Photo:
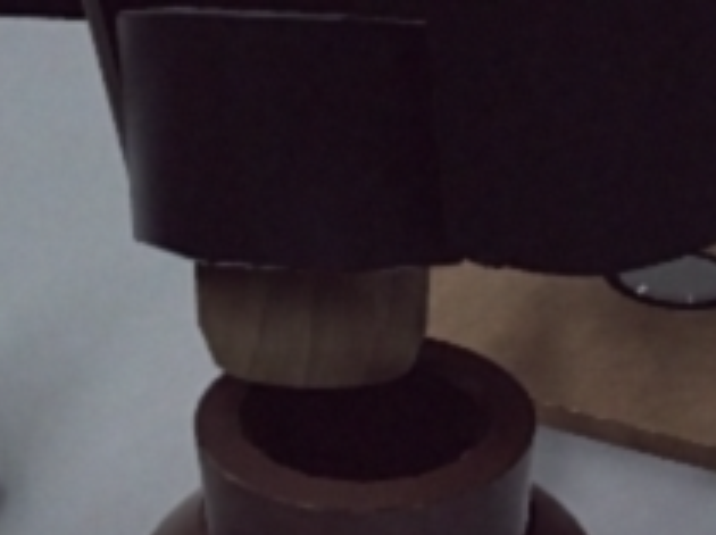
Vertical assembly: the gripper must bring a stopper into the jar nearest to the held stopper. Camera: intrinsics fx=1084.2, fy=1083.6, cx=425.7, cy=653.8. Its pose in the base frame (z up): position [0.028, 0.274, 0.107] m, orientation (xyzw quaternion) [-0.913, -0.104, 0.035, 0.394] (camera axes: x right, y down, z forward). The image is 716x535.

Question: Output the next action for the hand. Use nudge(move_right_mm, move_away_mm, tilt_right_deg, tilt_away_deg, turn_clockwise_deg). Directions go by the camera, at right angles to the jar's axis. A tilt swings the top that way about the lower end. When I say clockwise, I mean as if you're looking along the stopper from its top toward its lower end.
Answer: nudge(5.0, -1.8, -3, -15, 0)
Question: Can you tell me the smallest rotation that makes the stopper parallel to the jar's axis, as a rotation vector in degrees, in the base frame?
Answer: [16, 2, 0]
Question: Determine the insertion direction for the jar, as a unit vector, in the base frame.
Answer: [0.00, 0.00, -1.00]
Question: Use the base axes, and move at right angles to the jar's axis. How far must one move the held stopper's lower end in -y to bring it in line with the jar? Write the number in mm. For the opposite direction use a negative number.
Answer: 0
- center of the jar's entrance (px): (366, 409)
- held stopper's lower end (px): (313, 364)
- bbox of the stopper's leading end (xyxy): [209, 342, 416, 390]
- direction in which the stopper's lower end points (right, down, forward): [-0.05, 0.88, 0.47]
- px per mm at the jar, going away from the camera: 5.3
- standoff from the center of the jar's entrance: 4 mm
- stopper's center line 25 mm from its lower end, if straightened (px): (297, 87)
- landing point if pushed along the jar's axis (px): (315, 401)
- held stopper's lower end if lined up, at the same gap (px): (365, 372)
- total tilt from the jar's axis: 16°
